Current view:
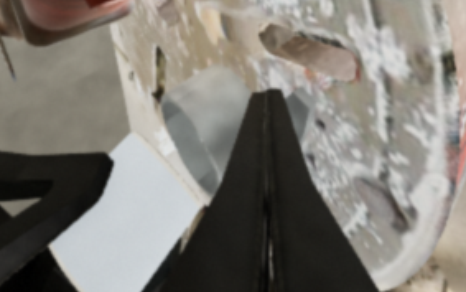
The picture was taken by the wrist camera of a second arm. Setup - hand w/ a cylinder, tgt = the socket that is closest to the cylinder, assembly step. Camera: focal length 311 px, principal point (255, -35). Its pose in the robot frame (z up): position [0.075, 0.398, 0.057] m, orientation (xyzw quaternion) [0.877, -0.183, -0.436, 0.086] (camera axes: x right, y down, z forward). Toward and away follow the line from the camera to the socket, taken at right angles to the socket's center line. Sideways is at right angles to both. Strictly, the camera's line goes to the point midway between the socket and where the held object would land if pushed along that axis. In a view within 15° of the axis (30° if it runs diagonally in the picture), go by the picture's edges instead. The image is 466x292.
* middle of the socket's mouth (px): (188, 146)
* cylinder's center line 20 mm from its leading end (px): (117, 224)
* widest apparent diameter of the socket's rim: 106 px
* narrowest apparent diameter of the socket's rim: 25 px
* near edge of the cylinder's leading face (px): (171, 164)
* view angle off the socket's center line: 77°
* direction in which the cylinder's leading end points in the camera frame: [0.60, -0.53, 0.59]
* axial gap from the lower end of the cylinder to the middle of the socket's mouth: 8 mm
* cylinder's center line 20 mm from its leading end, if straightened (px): (108, 211)
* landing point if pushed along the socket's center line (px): (186, 150)
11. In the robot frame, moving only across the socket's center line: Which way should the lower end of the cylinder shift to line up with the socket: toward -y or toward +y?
+y
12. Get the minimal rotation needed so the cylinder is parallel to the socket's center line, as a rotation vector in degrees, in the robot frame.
[-15, 0, 0]
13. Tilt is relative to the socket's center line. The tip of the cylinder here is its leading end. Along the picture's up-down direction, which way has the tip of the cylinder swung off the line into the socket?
Upward
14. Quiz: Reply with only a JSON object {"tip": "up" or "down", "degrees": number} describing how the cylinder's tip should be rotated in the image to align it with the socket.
{"tip": "down", "degrees": 14}
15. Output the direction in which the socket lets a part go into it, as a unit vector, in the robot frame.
[0.00, 0.00, -1.00]
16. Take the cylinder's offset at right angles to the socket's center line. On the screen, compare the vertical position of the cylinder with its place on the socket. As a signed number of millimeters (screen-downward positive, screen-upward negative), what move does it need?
-1 mm
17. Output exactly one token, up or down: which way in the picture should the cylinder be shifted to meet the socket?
up
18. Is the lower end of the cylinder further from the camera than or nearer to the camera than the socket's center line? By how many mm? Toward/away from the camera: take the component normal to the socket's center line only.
Unclear from this view: probably between 1 mm further and 12 mm further. I'd look again from closer, or from another side.
